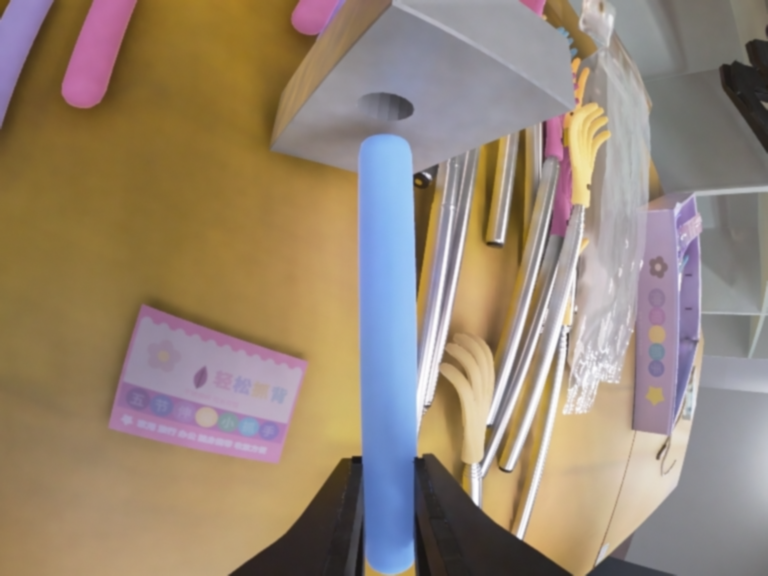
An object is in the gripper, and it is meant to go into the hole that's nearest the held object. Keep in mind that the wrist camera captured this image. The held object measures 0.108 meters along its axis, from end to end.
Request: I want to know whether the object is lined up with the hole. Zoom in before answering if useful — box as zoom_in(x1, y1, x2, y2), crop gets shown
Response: zoom_in(250, 30, 550, 330)
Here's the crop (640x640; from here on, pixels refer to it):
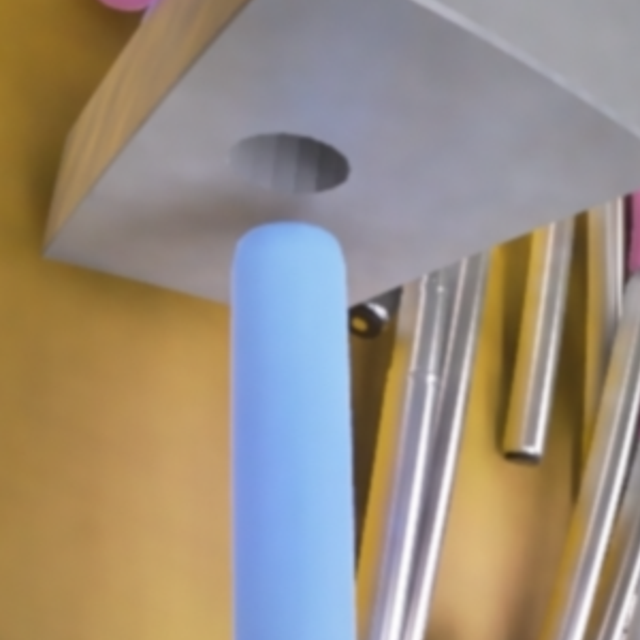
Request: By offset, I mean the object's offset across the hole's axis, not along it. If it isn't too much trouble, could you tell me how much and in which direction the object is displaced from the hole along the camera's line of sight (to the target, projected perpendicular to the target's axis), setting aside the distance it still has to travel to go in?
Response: 6.5 mm away from the camera
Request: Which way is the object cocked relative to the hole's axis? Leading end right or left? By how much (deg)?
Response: Left, 7°
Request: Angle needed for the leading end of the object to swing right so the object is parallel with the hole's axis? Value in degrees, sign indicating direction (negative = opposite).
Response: 7
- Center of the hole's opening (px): (288, 165)
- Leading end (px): (287, 241)
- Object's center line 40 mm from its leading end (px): (293, 594)
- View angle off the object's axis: 65°
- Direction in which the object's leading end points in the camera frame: [-0.01, -1.00, 0.07]
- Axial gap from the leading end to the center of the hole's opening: 6.4 mm
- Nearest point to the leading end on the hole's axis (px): (282, 215)
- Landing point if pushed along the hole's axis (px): (293, 192)
